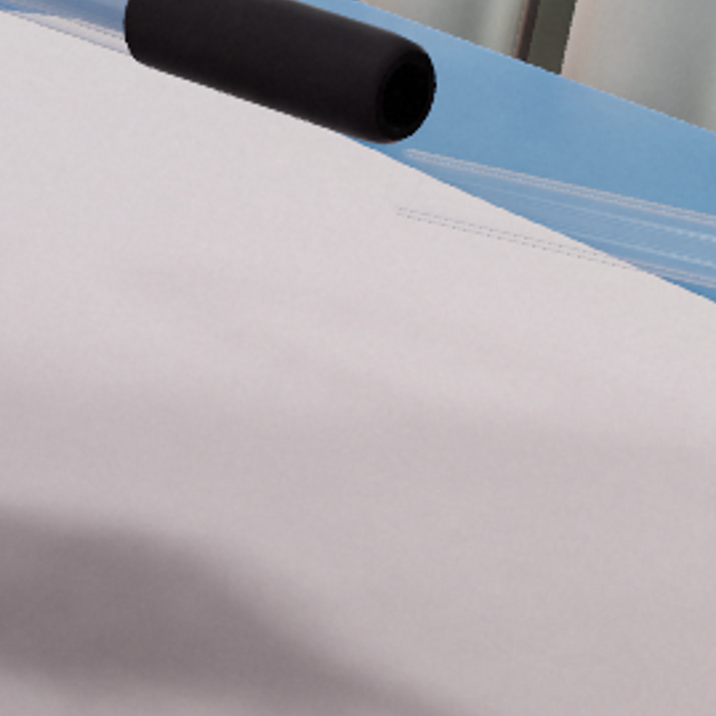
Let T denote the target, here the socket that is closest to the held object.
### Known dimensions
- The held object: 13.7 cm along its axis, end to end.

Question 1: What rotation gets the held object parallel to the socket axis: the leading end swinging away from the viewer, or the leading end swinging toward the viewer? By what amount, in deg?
away, 6.2 degrees
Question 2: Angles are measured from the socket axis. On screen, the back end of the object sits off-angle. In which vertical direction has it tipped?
Up
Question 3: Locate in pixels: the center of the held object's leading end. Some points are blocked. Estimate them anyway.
(404, 181)
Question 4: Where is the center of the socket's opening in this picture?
(404, 95)
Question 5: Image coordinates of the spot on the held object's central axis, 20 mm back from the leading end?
(622, 231)
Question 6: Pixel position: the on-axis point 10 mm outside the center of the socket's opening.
(498, 132)
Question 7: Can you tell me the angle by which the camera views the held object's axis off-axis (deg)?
61.5 degrees
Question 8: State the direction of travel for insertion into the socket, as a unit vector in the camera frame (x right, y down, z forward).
[-0.64, -0.28, 0.71]
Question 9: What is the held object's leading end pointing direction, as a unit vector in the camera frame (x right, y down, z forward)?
[-0.76, -0.16, 0.63]
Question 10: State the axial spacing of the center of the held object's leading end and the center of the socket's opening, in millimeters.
2.5 mm
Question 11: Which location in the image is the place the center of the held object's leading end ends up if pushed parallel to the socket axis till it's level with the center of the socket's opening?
(381, 172)
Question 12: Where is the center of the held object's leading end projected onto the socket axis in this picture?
(427, 104)
